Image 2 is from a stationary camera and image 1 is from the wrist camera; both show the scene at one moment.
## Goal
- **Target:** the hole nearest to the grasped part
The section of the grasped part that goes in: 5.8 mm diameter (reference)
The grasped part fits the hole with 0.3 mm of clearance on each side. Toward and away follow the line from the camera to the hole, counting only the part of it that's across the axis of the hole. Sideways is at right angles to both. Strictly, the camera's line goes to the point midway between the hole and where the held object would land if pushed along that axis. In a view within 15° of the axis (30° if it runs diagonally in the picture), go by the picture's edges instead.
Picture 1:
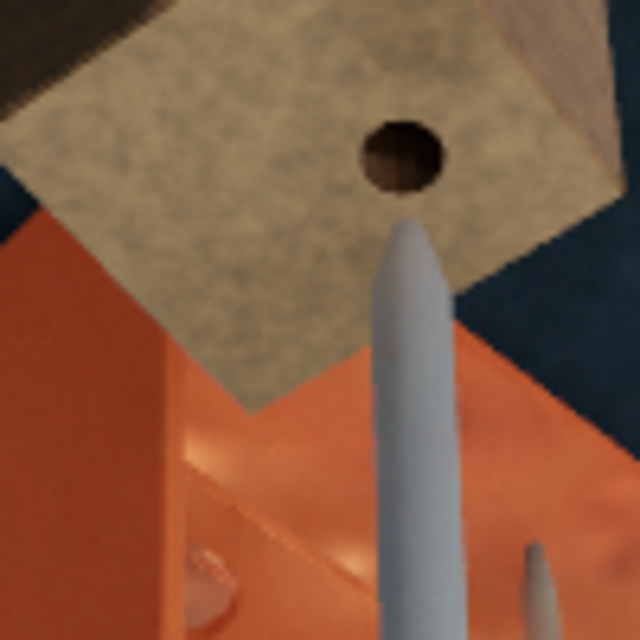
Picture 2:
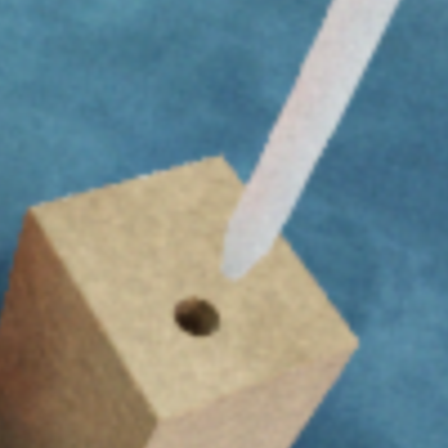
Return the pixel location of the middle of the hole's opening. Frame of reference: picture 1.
[402, 157]
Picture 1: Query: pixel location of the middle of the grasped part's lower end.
[407, 234]
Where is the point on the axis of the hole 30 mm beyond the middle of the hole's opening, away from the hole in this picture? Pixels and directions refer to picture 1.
[420, 450]
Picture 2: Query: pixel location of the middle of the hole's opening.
[196, 317]
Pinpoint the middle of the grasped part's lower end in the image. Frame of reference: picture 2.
[231, 271]
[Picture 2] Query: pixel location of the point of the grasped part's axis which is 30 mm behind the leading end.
[321, 92]
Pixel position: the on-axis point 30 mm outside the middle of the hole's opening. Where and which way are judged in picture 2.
[270, 156]
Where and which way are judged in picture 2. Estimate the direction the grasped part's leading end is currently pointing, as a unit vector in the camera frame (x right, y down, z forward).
[-0.17, 0.65, 0.74]
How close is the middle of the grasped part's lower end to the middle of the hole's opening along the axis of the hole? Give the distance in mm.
10 mm
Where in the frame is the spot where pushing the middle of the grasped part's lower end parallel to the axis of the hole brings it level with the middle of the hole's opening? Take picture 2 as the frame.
[208, 319]
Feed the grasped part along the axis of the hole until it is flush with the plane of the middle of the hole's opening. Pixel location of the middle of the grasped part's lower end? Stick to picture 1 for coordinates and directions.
[401, 139]
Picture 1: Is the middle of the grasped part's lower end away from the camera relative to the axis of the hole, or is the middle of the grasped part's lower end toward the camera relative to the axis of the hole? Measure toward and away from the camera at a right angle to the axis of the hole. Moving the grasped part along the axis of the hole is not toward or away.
toward
